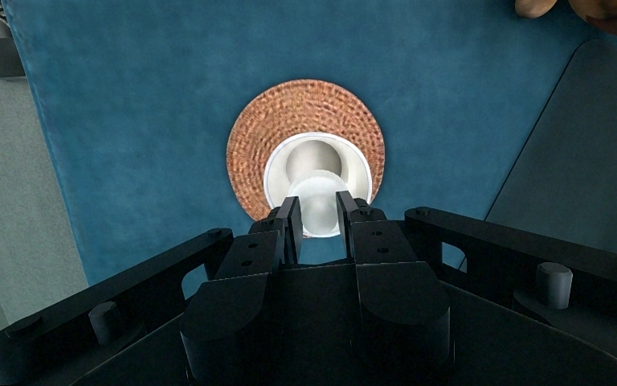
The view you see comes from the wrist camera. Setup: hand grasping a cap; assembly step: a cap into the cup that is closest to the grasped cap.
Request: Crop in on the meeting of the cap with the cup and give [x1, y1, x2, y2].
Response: [230, 100, 440, 310]
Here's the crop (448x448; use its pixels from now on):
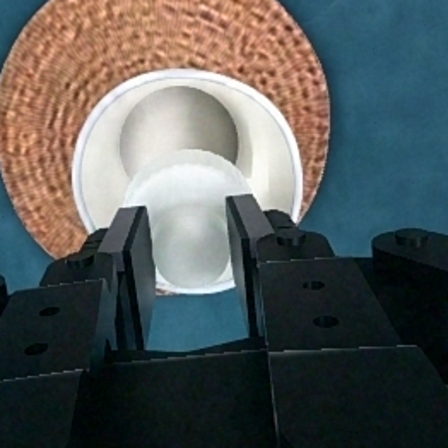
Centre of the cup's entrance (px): (187, 187)
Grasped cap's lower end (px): (188, 211)
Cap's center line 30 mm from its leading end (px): (191, 259)
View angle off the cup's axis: 14 deg
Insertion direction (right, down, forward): [-0.03, -0.25, 0.97]
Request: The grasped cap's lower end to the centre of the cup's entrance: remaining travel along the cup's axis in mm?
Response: Hard to tell from nearly end-on: about 0 to 18 mm. A side view would help.
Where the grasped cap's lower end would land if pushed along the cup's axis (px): (186, 201)
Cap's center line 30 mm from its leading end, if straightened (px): (196, 245)
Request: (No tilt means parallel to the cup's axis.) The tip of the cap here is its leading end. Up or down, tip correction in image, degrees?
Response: Down 7°
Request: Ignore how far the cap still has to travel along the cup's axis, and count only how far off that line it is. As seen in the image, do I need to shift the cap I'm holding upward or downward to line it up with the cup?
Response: upward
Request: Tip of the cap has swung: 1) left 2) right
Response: 2
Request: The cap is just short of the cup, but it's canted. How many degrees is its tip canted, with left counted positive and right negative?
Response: -2°
